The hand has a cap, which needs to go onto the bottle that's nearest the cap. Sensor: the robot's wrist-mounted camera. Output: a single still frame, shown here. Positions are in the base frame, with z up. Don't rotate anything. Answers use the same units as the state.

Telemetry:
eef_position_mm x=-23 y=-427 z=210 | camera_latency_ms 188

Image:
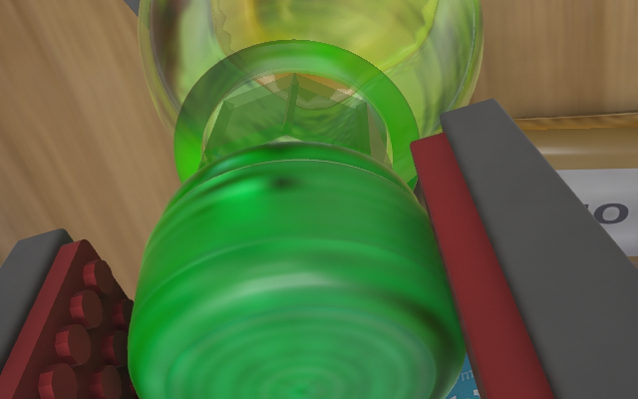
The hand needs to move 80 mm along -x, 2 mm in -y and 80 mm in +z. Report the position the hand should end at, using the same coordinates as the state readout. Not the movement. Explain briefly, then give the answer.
Now at x=-23 y=-427 z=210
Move by x=-80 y=-2 z=80
x: -23 - 80 = -103
y: -427 - 2 = -429
z: 210 + 80 = 290
Answer: x=-103 y=-429 z=290

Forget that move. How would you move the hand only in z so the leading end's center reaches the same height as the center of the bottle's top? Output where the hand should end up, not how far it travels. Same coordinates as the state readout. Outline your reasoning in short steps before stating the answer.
Now at x=-23 y=-427 z=210
Move by x=0 y=0 z=-5
x: -23 + 0 = -23
y: -427 + 0 = -427
z: 210 - 5 = 205
Answer: x=-23 y=-427 z=205
